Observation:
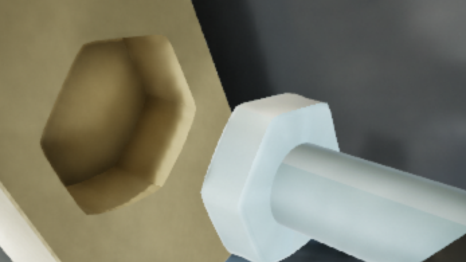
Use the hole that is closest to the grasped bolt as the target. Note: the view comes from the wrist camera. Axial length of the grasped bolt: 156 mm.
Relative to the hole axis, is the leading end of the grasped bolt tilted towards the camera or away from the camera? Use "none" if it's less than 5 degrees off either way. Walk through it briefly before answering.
If it were straight, the grasped bolt would be seen about 54° from end-on
It's seen about 53° from end-on
Its rear end leans 54 - 53 = 1° towards the camera, so its leading end points away from the camera
Answer: none

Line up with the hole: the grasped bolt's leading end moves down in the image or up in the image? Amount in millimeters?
0.0 mm

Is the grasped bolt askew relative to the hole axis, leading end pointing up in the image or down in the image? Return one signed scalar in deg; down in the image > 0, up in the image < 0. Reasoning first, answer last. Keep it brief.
Leading end at x=252, y=168
30 mm back along its center line: x=375, y=212
If it were straight, that would be at x=377, y=212
The difference has a component of 1.1 px down in the image
At about 5.46 px/mm, that's 1.1 / 5.46 = 0.2 mm
Its rear end leans asin(0.2 / 30) = 0° that way
Answer: 0

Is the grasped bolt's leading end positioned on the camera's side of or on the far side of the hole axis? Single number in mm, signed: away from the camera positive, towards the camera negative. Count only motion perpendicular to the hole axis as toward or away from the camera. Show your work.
Leading end at x=252, y=168, hole at x=127, y=123
Gap along the axis ≈ 24.2 mm
Pushed straight in, it lands at x=175, y=140
Its miss has a component of 50.9 px away from the camera
Scale that way ≈ 3.24 px/mm
Offset = 50.9 / 3.24 = 15.7 mm
Answer: 15.7

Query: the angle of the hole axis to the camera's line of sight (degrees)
41

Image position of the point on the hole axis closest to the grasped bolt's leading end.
x=207, y=152
